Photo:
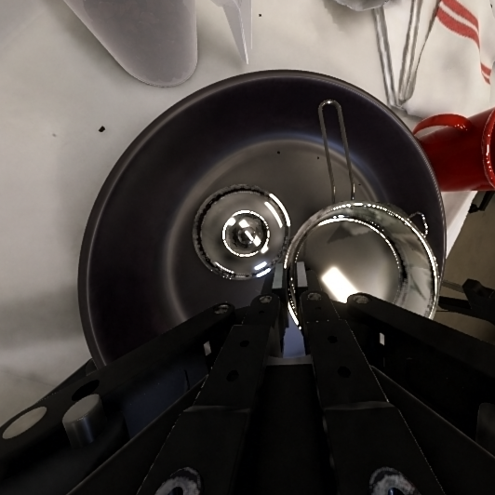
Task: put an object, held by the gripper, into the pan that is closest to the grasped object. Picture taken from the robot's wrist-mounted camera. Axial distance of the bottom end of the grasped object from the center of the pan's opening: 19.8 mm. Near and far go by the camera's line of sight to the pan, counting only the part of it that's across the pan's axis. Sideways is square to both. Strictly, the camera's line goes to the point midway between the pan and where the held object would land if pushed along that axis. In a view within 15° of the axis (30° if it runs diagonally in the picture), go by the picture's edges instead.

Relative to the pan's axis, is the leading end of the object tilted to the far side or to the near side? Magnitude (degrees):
20 degrees to the far side
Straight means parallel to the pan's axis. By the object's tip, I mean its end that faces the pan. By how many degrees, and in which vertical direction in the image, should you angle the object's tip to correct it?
3° up
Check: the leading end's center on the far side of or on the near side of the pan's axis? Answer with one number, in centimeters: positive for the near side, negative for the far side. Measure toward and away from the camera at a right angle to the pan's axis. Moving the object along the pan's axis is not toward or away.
-0.4
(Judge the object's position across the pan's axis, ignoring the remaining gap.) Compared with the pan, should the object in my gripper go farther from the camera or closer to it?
It should go closer to the camera.
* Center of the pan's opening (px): (321, 276)
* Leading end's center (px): (346, 272)
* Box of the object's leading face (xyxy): [289, 215, 403, 334]
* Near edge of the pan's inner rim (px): (130, 166)
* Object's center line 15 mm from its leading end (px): (355, 275)
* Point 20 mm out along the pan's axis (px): (335, 286)
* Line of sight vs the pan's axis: 36 degrees
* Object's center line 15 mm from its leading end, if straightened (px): (361, 280)
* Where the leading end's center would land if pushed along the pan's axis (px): (331, 265)
